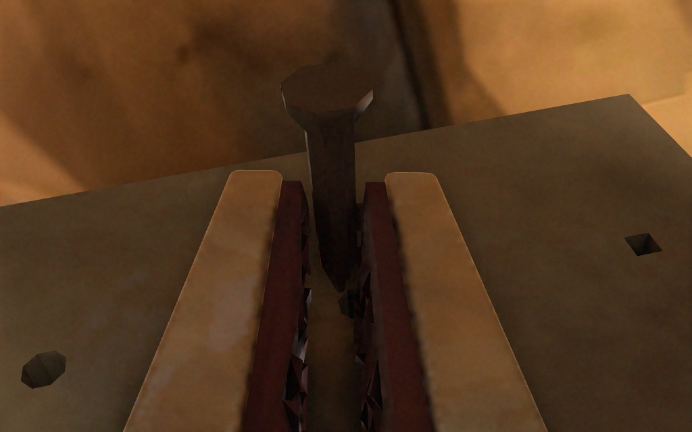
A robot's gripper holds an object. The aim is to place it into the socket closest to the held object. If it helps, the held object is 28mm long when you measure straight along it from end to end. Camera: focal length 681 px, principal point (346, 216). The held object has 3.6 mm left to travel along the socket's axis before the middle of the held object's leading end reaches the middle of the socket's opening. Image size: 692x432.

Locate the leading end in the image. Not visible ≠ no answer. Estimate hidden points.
(340, 289)

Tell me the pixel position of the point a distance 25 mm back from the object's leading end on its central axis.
(327, 111)

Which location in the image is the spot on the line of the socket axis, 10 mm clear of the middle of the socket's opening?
(355, 245)

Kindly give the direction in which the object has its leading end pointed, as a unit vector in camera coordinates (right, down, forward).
[0.04, 0.73, 0.68]

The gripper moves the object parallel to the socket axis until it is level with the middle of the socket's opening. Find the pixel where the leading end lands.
(342, 309)

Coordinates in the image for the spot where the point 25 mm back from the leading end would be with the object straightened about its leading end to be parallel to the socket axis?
(322, 110)

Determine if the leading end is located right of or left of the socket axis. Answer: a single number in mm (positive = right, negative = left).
-2.1

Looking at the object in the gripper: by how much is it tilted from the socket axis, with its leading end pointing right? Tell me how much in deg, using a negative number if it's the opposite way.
-1.0

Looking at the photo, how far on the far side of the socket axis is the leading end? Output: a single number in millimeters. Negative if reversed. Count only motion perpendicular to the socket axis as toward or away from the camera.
-0.7

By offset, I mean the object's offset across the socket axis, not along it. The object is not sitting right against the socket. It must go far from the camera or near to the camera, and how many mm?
Far from the camera, by 0.7 mm.

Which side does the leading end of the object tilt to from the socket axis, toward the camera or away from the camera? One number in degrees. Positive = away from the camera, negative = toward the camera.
0.5

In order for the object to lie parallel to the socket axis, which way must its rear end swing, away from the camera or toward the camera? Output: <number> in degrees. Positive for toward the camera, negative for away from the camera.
-0.5
